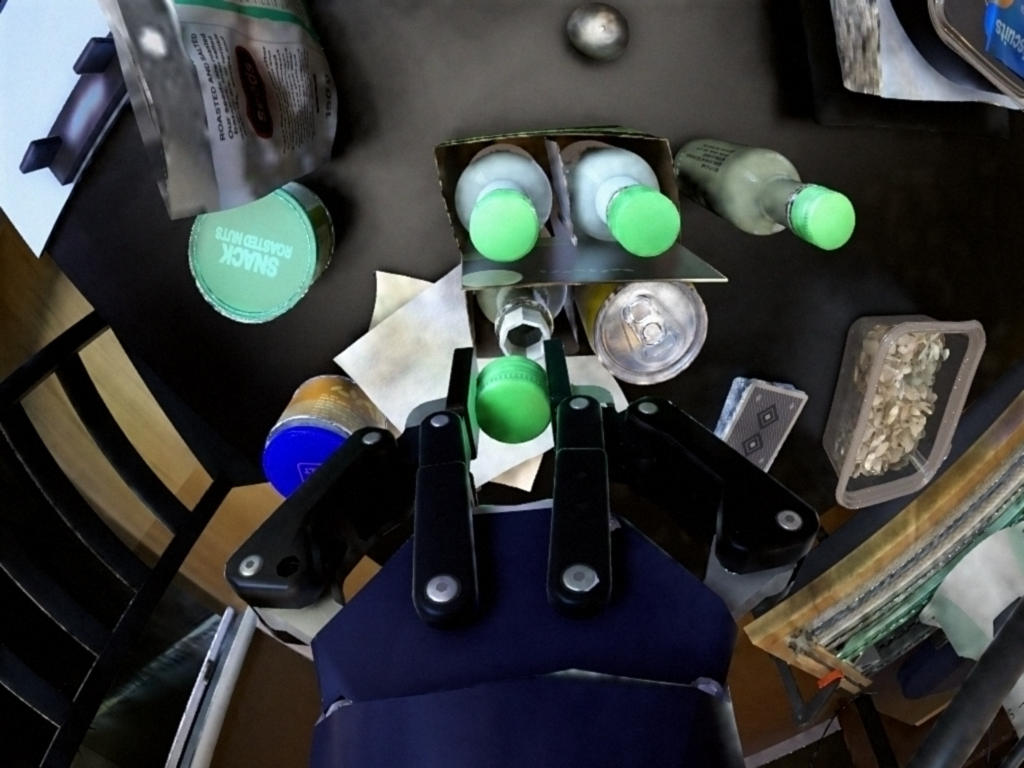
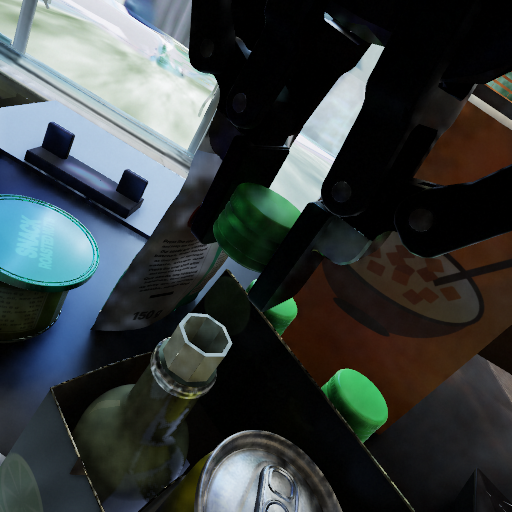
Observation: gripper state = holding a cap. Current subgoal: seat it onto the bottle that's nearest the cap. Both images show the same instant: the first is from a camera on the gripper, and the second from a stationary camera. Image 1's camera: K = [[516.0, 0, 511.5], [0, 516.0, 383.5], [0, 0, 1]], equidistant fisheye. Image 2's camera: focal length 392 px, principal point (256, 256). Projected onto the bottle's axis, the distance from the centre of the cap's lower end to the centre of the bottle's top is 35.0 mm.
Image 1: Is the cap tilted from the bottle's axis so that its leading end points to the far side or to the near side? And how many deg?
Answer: 0 degrees

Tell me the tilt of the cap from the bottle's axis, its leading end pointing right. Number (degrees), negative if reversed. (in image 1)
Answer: 0

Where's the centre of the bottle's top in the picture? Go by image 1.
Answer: (525, 342)

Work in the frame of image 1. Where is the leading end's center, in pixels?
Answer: (513, 386)

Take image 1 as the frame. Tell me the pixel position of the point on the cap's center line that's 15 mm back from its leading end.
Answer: (513, 410)

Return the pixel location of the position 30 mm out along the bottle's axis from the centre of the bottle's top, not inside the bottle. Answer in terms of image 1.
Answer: (528, 379)

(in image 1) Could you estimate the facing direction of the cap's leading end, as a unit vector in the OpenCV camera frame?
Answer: [-0.01, -0.50, 0.87]

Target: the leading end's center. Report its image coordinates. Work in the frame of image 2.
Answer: (247, 248)

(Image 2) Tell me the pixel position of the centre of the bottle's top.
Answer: (206, 333)

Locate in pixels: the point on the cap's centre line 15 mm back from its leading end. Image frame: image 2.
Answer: (271, 211)

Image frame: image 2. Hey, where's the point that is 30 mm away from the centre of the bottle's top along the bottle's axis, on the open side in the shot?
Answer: (249, 271)

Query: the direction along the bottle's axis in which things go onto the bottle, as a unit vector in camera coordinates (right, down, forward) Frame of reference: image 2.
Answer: [-0.51, 0.74, 0.44]

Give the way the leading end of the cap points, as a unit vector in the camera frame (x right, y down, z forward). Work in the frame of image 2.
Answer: [-0.50, 0.74, 0.45]

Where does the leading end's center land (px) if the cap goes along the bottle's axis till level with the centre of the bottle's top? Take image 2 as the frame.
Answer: (198, 322)

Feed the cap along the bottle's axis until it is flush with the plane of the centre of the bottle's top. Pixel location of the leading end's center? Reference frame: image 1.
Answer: (512, 343)

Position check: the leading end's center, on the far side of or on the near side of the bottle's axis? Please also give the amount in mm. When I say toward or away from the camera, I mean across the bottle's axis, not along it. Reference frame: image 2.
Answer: far side, 2.6 mm
